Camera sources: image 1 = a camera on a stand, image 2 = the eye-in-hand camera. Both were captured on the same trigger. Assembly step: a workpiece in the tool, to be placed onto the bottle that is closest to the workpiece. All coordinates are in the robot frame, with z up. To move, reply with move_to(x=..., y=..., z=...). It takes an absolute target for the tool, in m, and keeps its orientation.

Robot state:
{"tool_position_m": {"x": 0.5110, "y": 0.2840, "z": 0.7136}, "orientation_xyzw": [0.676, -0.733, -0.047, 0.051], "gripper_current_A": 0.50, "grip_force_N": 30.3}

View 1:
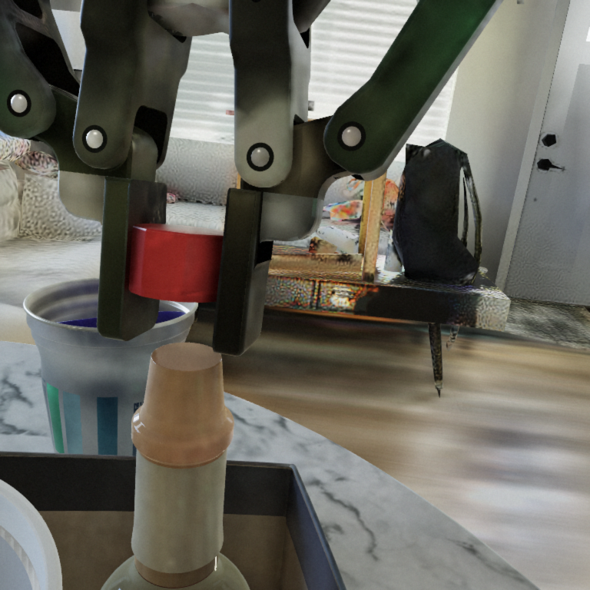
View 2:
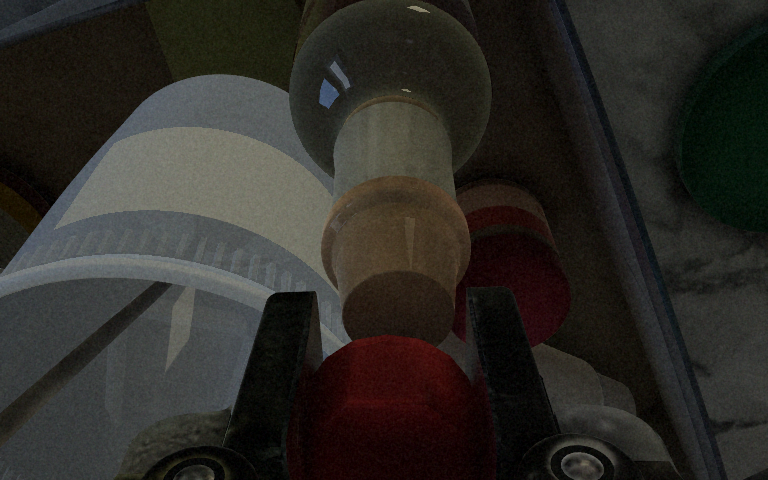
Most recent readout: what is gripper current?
0.50 A
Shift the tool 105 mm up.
move_to(x=0.5110, y=0.2840, z=0.8186)
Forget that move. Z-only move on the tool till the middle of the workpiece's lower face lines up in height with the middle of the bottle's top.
move_to(x=0.5110, y=0.2840, z=0.6963)
